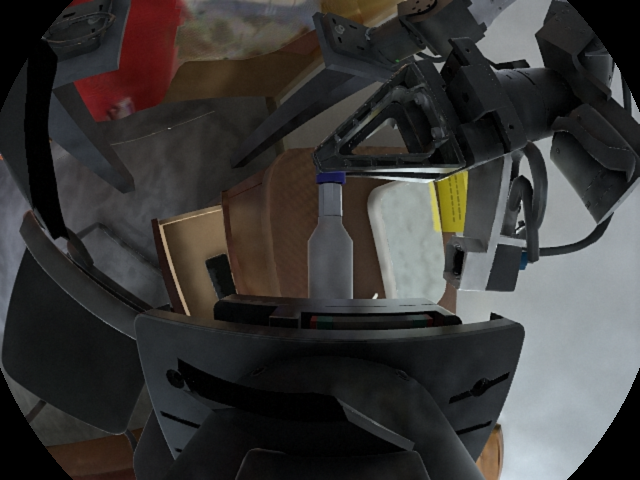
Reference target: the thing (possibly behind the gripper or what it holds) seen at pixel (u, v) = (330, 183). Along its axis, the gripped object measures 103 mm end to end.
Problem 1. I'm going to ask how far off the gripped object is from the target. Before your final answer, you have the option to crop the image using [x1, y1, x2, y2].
[260, 170, 380, 290]
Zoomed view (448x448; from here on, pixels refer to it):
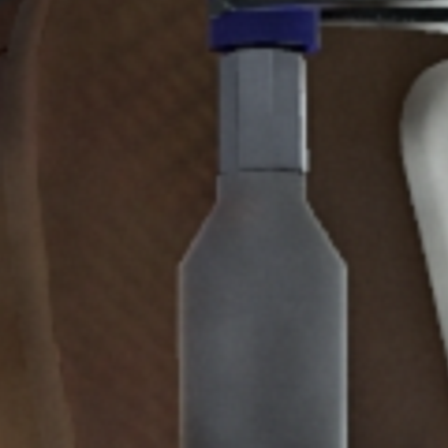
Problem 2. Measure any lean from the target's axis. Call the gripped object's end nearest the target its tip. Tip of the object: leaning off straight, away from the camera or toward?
Away
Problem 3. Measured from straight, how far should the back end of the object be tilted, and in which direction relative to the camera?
8.4°, away from the camera
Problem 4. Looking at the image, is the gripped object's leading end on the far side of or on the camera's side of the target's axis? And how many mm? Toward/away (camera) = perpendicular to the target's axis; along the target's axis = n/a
Unclear from this view: somewhere between 8.0 mm to the camera's side and 12.0 mm to the far side. A closer look or another angle would help.
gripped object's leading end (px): (262, 60)
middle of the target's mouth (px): (263, 48)
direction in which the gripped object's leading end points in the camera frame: [-0.01, -1.00, 0.03]
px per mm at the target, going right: 6.2
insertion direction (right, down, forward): [0.00, -0.99, -0.11]
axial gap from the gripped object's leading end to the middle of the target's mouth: 2.0 mm
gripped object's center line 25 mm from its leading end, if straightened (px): (262, 217)
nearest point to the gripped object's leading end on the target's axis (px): (263, 61)
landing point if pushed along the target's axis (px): (262, 47)
